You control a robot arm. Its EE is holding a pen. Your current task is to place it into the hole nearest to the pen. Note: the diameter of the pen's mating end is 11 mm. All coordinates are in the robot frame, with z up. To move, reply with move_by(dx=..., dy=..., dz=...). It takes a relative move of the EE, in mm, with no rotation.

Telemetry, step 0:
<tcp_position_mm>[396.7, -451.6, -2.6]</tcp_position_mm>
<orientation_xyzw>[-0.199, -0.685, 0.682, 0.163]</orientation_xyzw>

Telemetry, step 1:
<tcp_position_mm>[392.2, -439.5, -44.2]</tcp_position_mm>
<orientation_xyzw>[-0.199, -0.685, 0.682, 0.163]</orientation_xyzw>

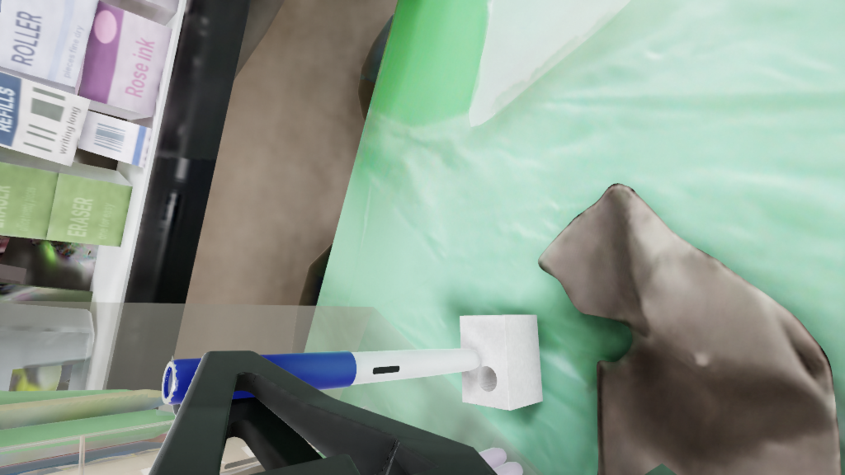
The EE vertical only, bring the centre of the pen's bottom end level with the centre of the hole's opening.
move_by(dx=0.0, dy=0.0, dz=-1.4)

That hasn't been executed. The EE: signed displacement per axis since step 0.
[-4.5, 12.1, -41.6]
